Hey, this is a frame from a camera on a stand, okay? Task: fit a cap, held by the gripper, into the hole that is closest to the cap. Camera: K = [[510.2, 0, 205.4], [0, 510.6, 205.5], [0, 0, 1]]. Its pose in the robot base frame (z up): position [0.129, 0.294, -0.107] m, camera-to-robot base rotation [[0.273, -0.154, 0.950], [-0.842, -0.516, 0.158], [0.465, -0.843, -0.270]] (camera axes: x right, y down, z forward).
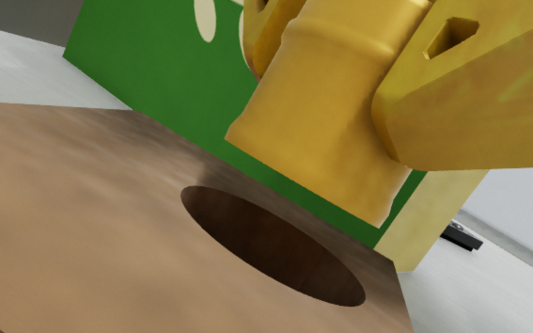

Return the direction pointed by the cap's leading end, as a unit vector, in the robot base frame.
[-0.12, 0.00, -0.99]
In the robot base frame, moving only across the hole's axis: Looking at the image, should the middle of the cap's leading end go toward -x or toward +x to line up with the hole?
-x
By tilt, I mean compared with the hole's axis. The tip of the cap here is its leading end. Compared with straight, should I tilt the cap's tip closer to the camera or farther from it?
Farther from the camera.
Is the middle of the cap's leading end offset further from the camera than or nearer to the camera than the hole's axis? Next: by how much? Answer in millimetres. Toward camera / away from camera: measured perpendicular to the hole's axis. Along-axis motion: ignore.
Further, 9.4 mm
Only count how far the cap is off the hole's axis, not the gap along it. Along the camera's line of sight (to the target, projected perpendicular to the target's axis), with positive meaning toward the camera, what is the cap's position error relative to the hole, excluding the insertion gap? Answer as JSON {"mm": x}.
{"mm": -9.4}
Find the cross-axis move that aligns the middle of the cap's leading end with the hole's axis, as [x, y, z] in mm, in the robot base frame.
[-9.4, -1.5, 0.0]
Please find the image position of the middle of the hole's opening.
(273, 239)
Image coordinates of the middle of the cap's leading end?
(299, 182)
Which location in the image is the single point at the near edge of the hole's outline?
(256, 269)
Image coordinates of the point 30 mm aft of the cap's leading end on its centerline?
(385, 40)
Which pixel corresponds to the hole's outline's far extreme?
(284, 220)
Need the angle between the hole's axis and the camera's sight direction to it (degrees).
75°
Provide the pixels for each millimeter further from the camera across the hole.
1.5
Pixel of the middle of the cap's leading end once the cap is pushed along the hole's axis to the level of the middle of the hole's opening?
(273, 225)
